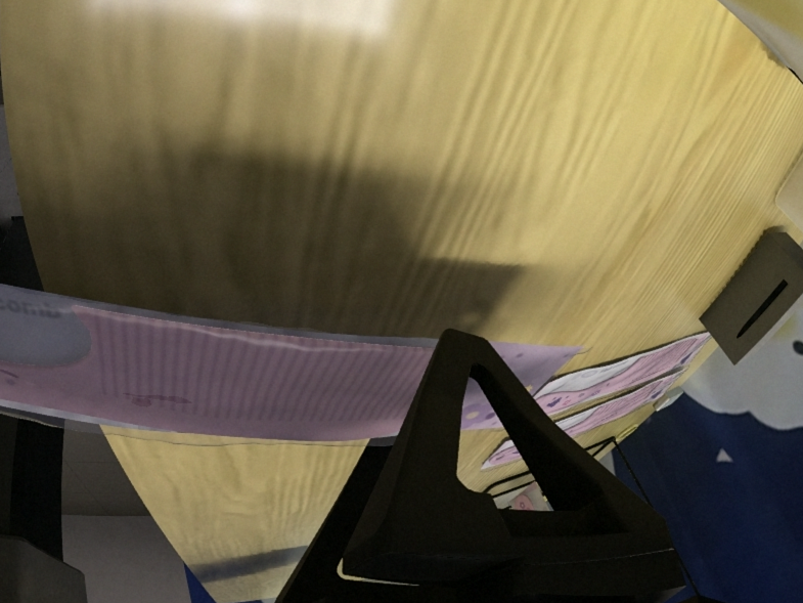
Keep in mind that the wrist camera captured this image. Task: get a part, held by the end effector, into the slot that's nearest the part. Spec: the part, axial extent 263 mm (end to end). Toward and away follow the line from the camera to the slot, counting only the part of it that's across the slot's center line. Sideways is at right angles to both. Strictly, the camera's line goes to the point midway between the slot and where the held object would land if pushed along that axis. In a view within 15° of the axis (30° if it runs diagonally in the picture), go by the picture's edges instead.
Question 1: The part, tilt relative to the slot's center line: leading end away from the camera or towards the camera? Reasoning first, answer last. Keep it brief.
Leading end at (543, 390)
50 mm back along its center line: (442, 399)
If it were straight, that would be at (437, 417)
The difference has a component of 7.3 px towards the camera
At about 1.3 px/mm, that's 7.3 / 1.3 = 5.6 mm
Its rear end leans asin(5.6 / 50) = 6° that way, so its leading end points away from the camera
Answer: Away

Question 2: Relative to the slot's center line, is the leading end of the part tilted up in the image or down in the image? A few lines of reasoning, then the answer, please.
Leading end at (543, 390)
50 mm back along its center line: (442, 399)
If it were straight, that would be at (437, 417)
The difference has a component of 16.6 px up in the image
At about 2.79 px/mm, that's 16.6 / 2.79 = 5.9 mm
Its rear end leans asin(5.9 / 50) = 7° that way, so its leading end points down in the image
Answer: Down

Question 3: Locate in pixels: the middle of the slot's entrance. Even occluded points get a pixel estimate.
(760, 310)

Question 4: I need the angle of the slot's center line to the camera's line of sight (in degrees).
22°

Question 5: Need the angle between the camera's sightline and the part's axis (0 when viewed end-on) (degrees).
44°

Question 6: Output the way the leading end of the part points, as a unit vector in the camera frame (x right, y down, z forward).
[0.87, 0.15, 0.48]

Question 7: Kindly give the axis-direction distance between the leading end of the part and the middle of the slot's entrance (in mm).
248.0 mm

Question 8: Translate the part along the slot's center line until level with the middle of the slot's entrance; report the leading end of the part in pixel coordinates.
(761, 310)

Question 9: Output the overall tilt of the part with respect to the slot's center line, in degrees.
9°
